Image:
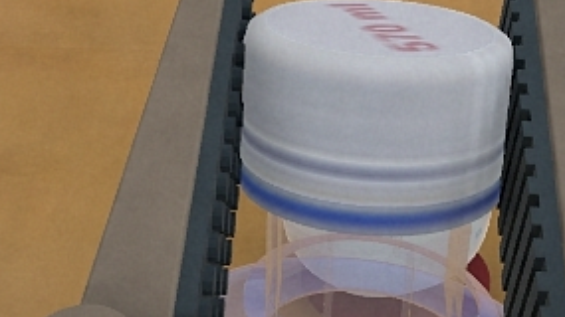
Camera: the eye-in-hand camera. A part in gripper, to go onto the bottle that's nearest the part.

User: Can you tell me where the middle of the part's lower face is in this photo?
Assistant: [371, 182]
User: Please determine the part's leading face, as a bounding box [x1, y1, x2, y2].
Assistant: [238, 137, 500, 237]
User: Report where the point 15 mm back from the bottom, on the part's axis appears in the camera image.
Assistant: [378, 71]
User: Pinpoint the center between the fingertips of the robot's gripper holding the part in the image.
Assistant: [378, 23]
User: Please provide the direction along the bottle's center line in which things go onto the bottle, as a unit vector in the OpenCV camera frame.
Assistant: [-0.09, 0.87, 0.49]
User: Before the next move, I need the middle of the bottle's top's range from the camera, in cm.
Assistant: 14.7 cm
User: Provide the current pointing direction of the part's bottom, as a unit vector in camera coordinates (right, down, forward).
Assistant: [-0.09, 0.94, 0.34]
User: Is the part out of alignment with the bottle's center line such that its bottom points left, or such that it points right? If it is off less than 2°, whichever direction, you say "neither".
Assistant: neither
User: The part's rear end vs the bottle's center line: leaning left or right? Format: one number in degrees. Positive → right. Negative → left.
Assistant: 0
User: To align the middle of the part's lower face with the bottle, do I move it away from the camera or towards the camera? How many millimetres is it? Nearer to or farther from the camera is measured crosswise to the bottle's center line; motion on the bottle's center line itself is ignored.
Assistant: 2.0 mm away
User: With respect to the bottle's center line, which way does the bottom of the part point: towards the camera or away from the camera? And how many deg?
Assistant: 9° towards
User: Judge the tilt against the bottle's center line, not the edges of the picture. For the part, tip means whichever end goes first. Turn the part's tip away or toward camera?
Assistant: away
